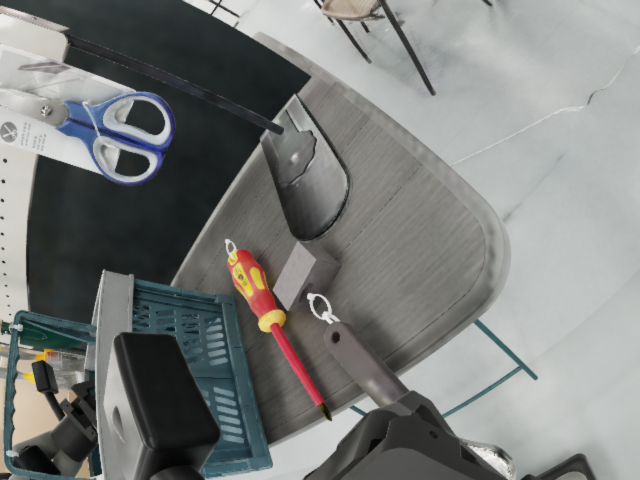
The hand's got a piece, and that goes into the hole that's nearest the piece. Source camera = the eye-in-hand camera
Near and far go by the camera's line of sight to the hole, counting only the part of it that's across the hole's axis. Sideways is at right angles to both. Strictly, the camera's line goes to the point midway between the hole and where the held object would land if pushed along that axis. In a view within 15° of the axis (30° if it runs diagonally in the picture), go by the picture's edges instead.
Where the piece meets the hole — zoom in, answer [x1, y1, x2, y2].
[260, 260, 360, 360]
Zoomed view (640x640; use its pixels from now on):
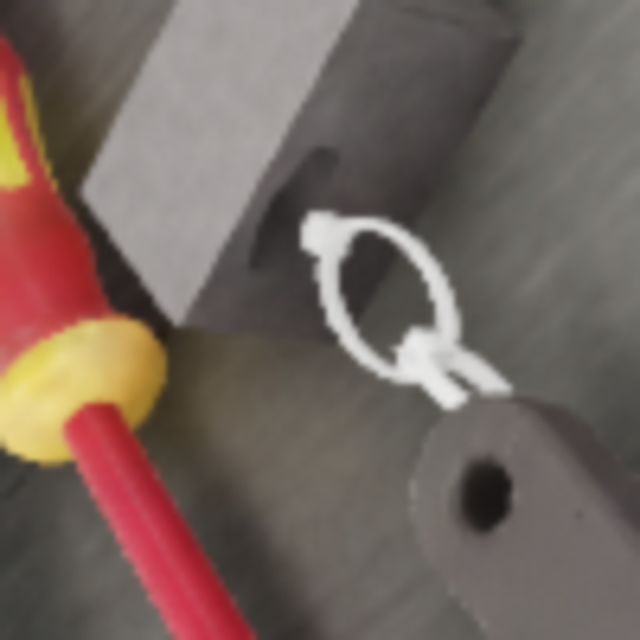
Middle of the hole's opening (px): (293, 210)
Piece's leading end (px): (313, 217)
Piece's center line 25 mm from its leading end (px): (425, 344)
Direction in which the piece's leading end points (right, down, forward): [-0.51, -0.44, 0.74]
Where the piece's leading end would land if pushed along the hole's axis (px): (307, 211)
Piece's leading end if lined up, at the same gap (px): (298, 216)
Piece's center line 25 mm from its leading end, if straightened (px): (423, 347)

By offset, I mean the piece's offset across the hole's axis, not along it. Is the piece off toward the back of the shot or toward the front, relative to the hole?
Toward the back

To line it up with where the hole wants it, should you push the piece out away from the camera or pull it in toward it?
Pull in

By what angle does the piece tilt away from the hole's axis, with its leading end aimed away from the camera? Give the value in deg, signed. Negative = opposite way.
0.7
